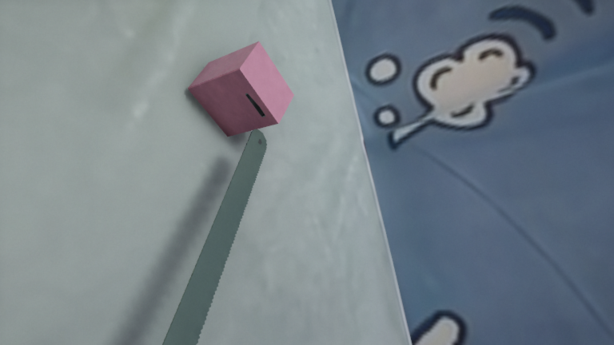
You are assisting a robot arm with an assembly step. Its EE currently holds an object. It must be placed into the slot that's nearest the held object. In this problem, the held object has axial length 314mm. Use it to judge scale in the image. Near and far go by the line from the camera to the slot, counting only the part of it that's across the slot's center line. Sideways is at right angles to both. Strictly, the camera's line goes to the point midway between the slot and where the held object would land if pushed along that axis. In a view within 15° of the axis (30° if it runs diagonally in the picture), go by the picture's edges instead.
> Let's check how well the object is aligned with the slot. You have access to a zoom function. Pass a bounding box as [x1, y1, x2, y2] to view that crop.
[200, 60, 340, 200]
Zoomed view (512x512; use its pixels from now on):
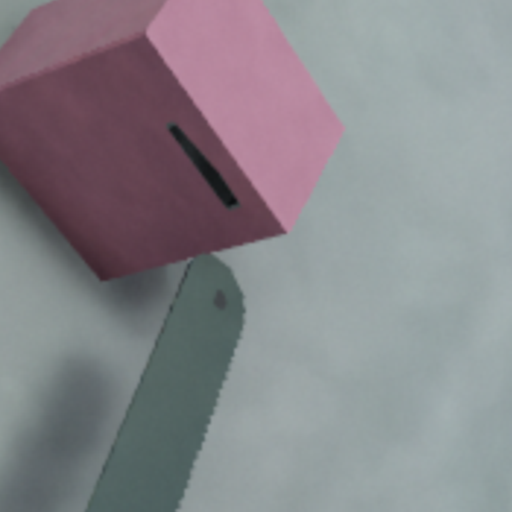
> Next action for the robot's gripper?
Swing the object's rear end 5.1° to the left and 7.2° away from the viewer, pivoting on its leading end. Shift the object 9.0 mm to the left and 6.2 mm toward the viewer. Then push it straight in.
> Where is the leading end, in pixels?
[228, 269]
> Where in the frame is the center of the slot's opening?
[204, 166]
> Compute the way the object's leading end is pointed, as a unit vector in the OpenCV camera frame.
[0.17, -0.70, 0.69]
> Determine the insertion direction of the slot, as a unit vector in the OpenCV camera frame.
[0.30, -0.73, 0.62]
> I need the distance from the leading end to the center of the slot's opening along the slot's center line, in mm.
7.5
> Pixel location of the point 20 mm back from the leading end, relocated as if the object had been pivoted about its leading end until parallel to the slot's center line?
[166, 380]
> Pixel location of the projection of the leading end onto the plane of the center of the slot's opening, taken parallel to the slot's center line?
[249, 230]
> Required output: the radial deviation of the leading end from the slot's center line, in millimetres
11.0
